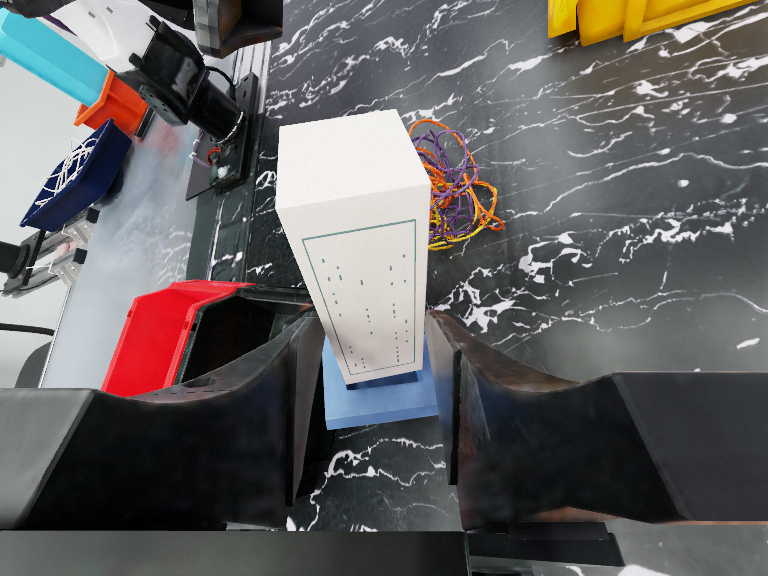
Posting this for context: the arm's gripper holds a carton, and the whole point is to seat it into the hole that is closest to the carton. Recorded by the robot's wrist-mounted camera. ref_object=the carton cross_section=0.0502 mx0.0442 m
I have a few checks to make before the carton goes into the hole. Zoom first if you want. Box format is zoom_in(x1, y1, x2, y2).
zoom_in(210, 60, 590, 440)
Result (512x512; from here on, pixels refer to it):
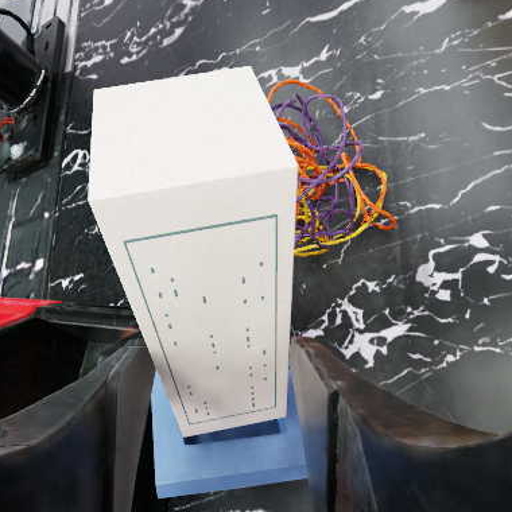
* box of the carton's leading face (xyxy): [172, 324, 286, 437]
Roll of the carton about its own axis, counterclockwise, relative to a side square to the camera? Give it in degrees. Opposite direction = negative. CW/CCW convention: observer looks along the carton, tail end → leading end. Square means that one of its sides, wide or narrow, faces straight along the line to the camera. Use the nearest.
+1
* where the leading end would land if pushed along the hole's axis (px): (223, 389)
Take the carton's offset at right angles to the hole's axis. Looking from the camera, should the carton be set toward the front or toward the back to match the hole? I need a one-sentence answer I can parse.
It should be set toward the back.
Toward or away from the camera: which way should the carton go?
Away from the camera
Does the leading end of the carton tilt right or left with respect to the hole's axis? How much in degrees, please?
right, 8°
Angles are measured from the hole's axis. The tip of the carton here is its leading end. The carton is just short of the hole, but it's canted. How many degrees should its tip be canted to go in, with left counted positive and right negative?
+8°
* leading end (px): (225, 376)
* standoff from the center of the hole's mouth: 12.2 mm
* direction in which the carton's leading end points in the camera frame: [0.07, 0.63, 0.78]
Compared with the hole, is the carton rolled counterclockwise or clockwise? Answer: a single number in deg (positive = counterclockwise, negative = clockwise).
+1
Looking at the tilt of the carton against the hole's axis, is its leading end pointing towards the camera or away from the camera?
away
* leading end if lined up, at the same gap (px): (229, 373)
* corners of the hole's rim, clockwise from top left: (174, 346), (263, 338), (287, 432), (184, 445)
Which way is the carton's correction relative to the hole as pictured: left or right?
Right
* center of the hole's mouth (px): (227, 387)
